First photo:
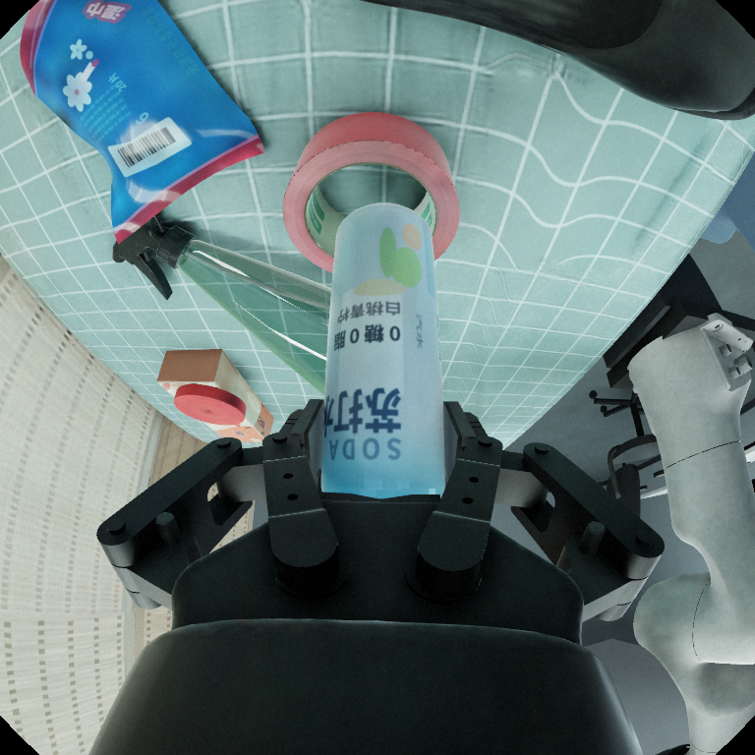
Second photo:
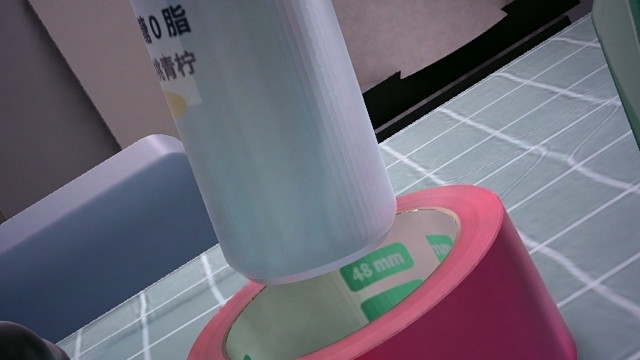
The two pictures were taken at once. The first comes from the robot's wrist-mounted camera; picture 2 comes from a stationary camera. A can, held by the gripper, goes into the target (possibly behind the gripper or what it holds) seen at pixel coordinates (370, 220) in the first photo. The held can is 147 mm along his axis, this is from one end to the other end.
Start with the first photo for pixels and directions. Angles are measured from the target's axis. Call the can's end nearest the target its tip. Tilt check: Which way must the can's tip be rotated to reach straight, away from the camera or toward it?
The tip must be rotated 11° away from the camera.

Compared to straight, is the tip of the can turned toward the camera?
Yes

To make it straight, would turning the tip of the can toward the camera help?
No

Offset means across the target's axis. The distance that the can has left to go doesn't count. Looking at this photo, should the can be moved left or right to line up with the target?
It should be moved left.

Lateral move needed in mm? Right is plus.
-8 mm
